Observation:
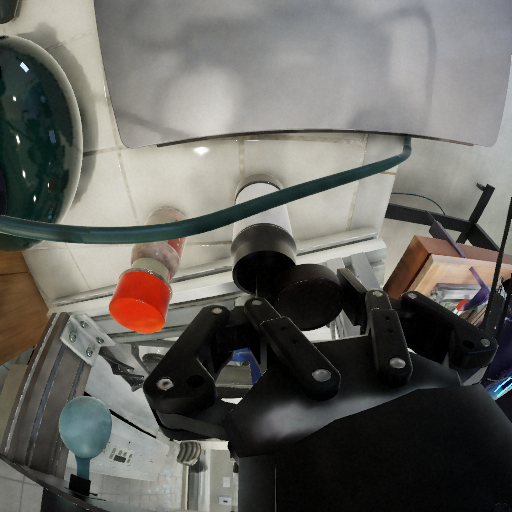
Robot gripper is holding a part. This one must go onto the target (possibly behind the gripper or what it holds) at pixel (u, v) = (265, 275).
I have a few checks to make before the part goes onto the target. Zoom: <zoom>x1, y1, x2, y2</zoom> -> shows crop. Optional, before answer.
<zoom>250, 170, 450, 370</zoom>
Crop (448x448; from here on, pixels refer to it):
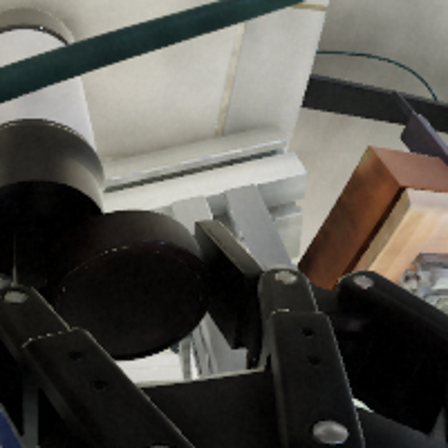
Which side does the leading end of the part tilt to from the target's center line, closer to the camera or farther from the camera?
Farther
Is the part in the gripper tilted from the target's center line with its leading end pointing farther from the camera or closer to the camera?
Farther
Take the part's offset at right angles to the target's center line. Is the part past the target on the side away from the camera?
Yes
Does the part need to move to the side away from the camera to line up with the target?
No
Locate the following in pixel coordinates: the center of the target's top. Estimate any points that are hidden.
(33, 237)
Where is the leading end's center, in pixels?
(122, 273)
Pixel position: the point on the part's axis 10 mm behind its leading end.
(128, 298)
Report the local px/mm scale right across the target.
3.7
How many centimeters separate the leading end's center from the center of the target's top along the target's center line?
0.6 cm
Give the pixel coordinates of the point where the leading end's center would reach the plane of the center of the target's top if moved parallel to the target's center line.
(119, 257)
